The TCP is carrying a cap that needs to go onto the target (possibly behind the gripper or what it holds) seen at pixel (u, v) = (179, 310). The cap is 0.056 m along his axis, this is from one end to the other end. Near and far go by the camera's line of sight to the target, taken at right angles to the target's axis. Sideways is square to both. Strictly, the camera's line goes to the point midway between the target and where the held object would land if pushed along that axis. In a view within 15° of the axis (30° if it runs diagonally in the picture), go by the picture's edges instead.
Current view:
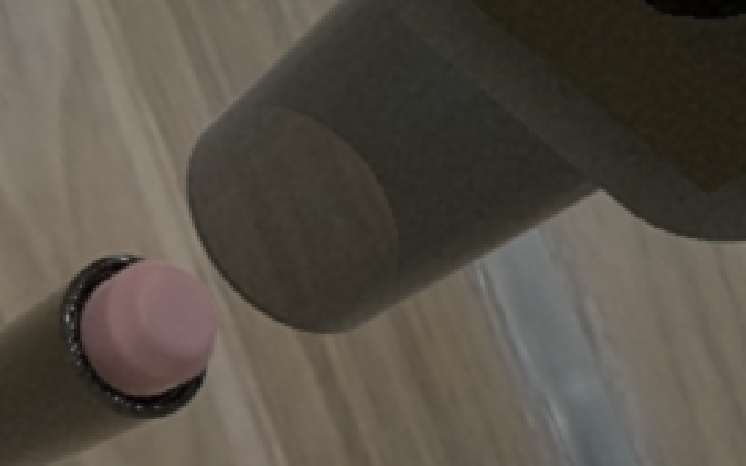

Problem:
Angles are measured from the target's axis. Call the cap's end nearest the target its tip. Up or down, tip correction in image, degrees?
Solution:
Up 4°

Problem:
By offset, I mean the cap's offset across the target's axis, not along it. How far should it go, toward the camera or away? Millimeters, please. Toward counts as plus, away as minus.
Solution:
-1.8 mm

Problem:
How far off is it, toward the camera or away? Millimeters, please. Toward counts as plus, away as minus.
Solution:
+1.8 mm

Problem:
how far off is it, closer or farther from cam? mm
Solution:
closer, 1.8 mm

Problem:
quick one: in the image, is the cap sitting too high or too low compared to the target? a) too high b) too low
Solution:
a

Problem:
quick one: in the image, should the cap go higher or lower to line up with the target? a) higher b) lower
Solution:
b

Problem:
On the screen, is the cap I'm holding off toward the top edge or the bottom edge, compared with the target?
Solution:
top
